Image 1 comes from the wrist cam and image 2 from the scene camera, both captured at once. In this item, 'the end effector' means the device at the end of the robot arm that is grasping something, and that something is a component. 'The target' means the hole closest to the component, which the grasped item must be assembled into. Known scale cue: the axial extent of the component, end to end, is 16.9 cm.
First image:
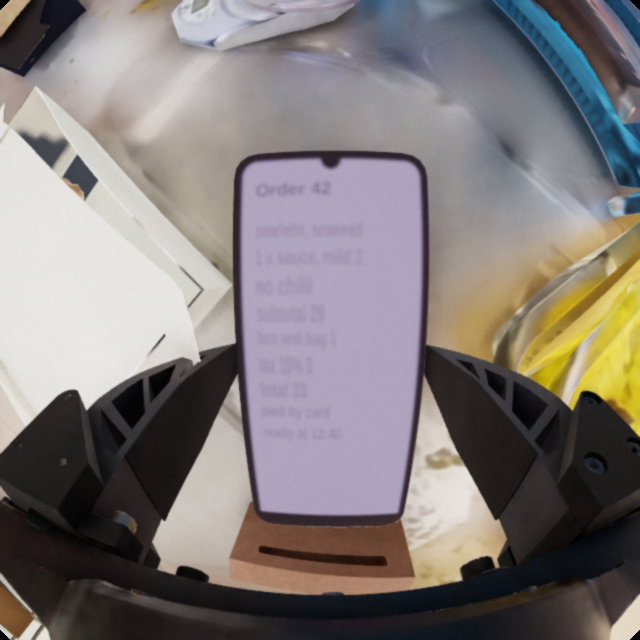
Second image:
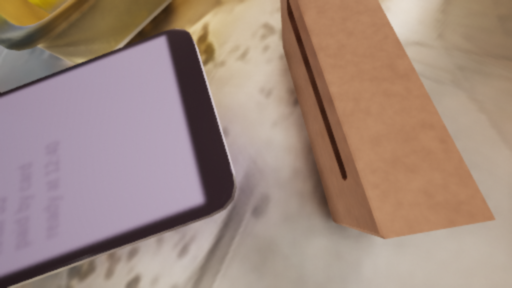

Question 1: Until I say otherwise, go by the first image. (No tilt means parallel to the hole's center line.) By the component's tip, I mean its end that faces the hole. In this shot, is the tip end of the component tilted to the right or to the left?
It's tilted to the right.
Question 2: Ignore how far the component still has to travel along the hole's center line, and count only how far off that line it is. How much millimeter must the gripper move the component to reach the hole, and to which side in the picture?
1.9 mm to the right
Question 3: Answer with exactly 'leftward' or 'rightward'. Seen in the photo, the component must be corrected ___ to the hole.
rightward
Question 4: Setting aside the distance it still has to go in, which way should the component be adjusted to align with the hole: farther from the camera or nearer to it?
Farther
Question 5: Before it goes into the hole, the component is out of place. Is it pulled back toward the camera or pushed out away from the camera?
Pulled back
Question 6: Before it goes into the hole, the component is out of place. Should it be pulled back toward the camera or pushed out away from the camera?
Pushed out
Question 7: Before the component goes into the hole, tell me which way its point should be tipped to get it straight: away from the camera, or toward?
Toward
